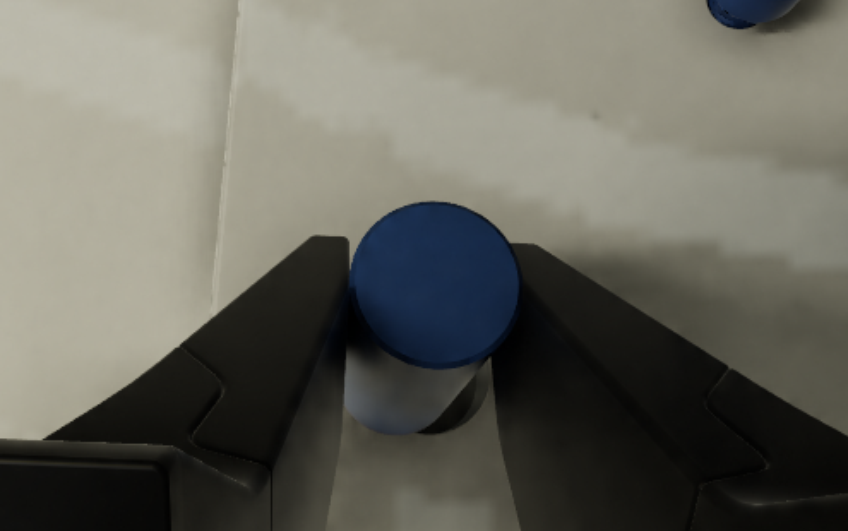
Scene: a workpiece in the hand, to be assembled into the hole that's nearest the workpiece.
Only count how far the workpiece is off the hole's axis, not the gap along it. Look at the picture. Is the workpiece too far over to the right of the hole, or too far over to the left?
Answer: left
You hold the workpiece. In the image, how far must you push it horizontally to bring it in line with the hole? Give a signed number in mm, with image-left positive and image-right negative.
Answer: -4.8 mm
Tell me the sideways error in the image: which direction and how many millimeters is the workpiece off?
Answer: Left, 4.8 mm
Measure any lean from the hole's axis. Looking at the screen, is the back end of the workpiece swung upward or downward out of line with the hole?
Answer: upward
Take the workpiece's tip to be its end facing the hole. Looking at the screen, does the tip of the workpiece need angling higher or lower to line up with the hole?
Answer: Higher
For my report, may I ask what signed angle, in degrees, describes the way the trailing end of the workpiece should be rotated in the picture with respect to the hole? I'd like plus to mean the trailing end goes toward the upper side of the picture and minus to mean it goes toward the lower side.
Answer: -5°
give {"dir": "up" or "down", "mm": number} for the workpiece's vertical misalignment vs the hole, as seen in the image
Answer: {"dir": "down", "mm": 0.8}
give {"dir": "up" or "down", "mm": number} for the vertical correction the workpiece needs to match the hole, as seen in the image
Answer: {"dir": "up", "mm": 0.8}
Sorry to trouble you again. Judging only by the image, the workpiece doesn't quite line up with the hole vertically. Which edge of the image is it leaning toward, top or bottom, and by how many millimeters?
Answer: Bottom, 0.8 mm
